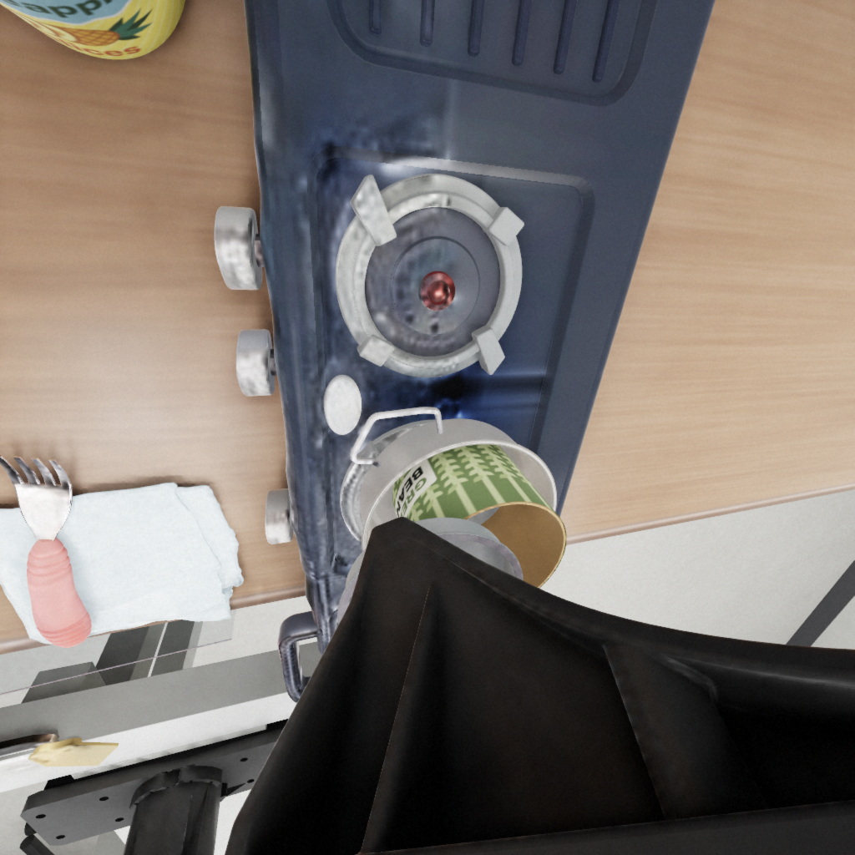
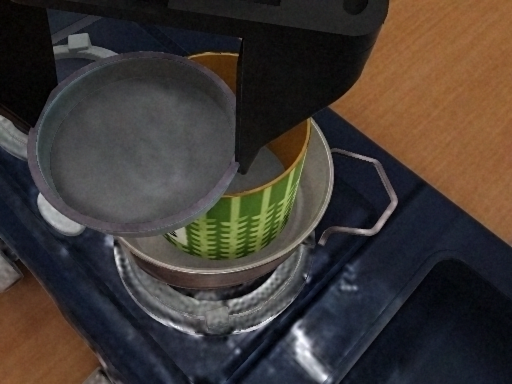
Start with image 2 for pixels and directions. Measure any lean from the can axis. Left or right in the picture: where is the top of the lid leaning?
Left

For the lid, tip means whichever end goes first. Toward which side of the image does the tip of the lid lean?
Right

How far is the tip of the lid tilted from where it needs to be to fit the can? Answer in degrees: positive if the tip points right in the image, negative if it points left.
+3°

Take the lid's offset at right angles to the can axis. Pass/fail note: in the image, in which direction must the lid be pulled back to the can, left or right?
Right

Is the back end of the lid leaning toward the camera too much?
Yes

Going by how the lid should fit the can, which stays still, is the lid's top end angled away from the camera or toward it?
The top end is angled 2 degrees toward the camera.

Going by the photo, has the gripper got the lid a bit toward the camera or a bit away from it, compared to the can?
A bit toward the camera, 14.3 mm.

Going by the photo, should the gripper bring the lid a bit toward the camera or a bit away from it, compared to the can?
A bit away from the camera, 14.3 mm.
